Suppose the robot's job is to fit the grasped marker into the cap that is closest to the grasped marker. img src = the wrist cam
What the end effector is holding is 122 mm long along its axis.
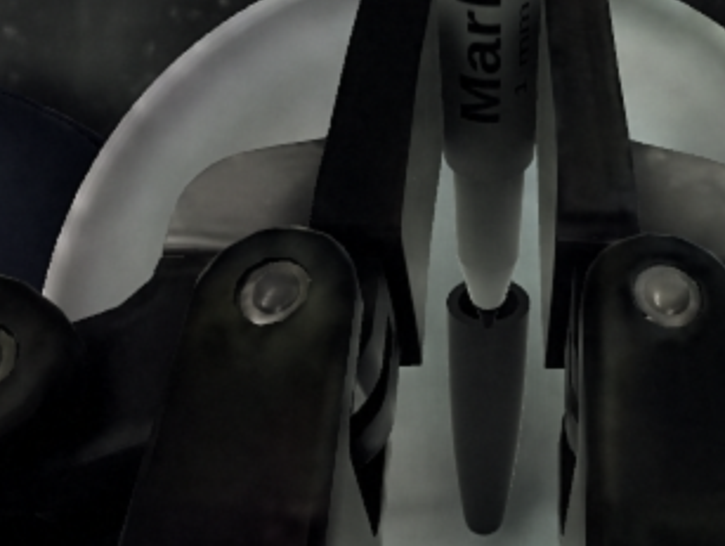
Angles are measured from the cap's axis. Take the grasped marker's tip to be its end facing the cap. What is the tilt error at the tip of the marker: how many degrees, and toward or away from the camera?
15.4° away from the camera

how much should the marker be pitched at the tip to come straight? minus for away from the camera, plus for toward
+15.4°

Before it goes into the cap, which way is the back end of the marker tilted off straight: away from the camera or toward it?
The back end is tilted 15.4° toward the camera.

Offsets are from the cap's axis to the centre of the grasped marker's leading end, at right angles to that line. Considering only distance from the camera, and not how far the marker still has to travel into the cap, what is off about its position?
It is too close to the camera

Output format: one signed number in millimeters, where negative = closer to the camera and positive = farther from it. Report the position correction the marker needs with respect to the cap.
9.7
